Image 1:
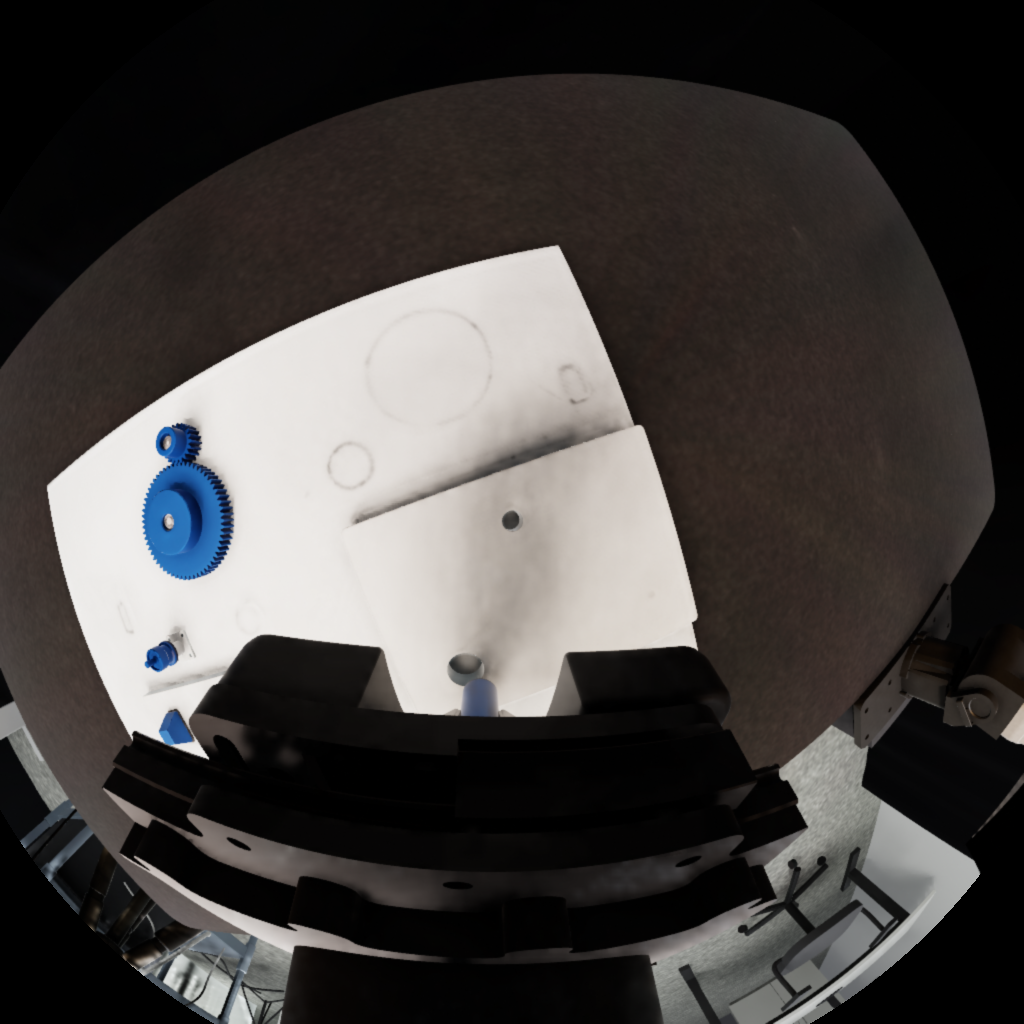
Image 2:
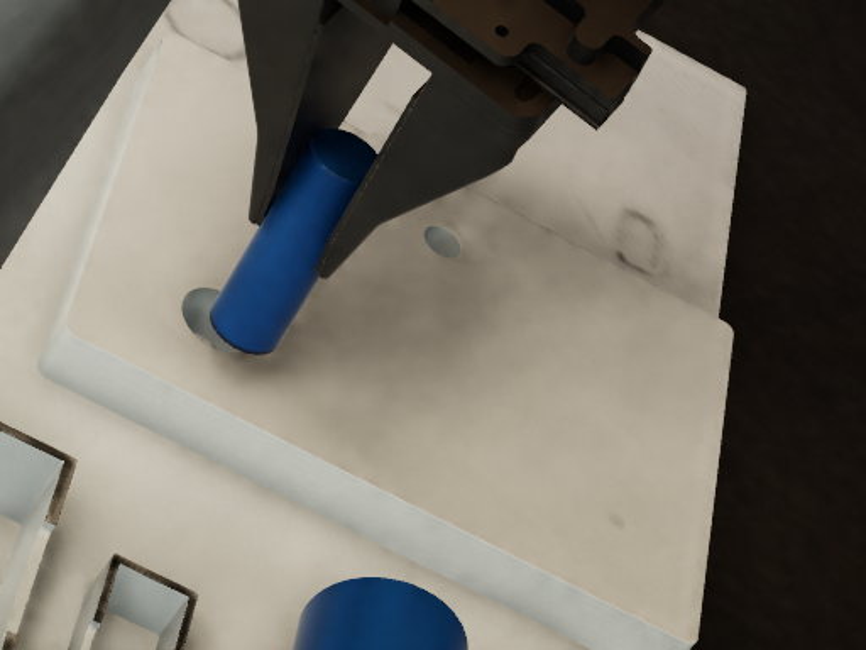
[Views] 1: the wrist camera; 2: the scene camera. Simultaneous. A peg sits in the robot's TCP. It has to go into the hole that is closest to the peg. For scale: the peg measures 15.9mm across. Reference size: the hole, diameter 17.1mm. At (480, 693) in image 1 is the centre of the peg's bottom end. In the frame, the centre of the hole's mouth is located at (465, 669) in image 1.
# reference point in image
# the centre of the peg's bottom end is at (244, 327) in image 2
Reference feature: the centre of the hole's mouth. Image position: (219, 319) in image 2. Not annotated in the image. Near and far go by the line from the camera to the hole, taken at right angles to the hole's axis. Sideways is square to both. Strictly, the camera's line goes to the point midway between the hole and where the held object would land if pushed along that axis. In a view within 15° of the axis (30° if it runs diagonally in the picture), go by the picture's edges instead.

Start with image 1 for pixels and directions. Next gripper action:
Swing the peg's rear end 4 degrees right, pivoting on its leading end. Move the peg 5.8 mm left and 8.3 mm toward the camera. Then push it straight in.

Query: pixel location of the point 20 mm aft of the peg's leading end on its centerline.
(479, 713)

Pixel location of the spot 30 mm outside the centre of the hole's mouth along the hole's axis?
(467, 699)

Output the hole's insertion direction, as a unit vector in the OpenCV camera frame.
[-0.12, -0.03, 0.99]

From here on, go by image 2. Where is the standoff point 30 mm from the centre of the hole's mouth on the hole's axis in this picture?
(284, 227)

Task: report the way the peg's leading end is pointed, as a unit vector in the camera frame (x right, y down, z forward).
[-0.44, 0.67, 0.60]

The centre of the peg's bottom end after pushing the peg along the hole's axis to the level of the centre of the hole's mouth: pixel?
(224, 356)

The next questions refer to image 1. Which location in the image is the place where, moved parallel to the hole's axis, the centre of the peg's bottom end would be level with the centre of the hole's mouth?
(479, 684)

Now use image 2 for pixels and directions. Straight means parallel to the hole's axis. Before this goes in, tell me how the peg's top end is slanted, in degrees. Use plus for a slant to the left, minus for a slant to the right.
+3°

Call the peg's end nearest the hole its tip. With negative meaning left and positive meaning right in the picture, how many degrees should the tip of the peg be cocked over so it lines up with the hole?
-3°
